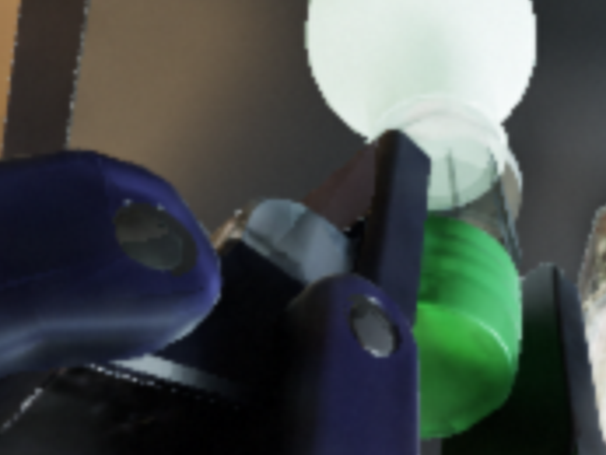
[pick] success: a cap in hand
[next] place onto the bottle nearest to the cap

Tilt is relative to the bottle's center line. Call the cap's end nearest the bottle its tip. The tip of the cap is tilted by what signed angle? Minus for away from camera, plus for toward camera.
-4°
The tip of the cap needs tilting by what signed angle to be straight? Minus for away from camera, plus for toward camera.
+4°
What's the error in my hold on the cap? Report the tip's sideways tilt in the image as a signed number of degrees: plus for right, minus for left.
8°
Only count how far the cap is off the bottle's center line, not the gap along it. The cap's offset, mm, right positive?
-3.6 mm
